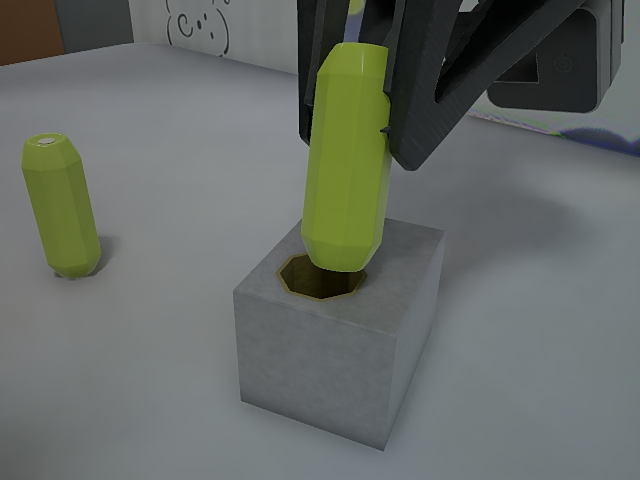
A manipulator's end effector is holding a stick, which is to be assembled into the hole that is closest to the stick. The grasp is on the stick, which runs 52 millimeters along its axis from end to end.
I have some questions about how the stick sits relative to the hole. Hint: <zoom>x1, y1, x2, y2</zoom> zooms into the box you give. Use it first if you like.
<zoom>110, 0, 490, 380</zoom>
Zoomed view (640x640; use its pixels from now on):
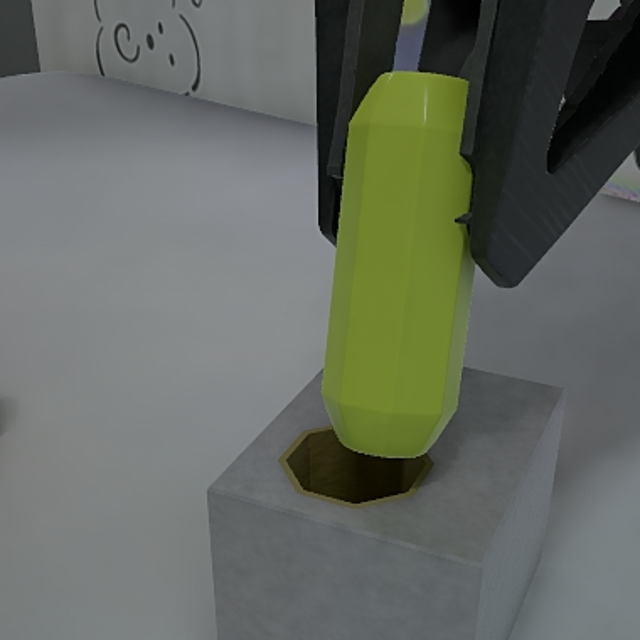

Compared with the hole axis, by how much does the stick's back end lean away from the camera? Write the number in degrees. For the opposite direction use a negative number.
19.8

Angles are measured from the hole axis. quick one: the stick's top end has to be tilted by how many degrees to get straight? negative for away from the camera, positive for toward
+19.8°

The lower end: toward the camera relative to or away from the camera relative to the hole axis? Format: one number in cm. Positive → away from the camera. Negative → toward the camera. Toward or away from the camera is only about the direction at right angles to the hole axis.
-0.33

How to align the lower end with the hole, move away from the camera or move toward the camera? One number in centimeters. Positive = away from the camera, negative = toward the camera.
0.33

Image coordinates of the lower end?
[383, 446]

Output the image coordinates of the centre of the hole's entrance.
[356, 461]

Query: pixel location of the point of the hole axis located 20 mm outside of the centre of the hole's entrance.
[359, 346]

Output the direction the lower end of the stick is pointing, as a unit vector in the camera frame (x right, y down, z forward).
[-0.11, 0.98, 0.19]

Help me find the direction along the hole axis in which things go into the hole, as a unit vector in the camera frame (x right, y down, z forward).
[-0.02, 0.86, 0.51]

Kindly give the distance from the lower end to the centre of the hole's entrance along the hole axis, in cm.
0.51 cm

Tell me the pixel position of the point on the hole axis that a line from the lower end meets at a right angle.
[356, 433]
